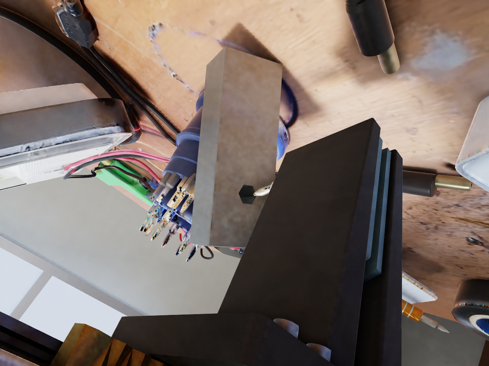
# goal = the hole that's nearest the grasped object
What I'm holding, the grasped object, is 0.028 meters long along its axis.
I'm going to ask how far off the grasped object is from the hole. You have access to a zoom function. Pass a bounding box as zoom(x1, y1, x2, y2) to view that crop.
zoom(210, 150, 310, 250)
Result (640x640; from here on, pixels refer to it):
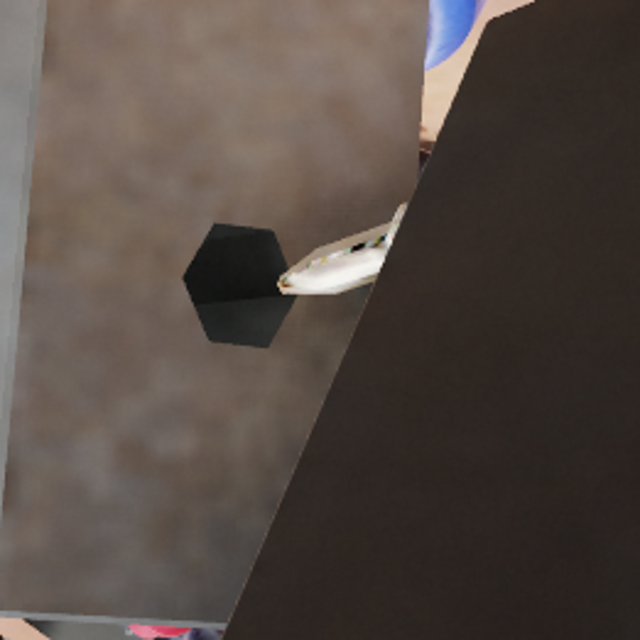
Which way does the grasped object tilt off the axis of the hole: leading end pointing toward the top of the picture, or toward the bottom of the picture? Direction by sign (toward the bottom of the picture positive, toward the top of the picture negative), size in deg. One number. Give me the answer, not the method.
10
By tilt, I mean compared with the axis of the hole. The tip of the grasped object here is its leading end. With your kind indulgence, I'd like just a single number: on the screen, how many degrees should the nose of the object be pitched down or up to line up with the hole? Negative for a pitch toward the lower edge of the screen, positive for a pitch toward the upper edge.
+10°
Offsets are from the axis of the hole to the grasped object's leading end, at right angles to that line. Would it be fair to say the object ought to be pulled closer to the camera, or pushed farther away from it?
pulled
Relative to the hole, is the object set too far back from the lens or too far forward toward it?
Too far back from the lens, 1.0 mm.
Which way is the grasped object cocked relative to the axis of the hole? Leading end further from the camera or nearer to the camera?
nearer
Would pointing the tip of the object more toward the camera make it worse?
Yes
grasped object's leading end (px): (282, 286)
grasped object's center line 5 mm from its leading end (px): (346, 263)
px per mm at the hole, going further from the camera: 15.4
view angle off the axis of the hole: 28°
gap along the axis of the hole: 3.0 mm
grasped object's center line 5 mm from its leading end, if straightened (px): (326, 281)
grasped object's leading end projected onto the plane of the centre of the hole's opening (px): (257, 289)
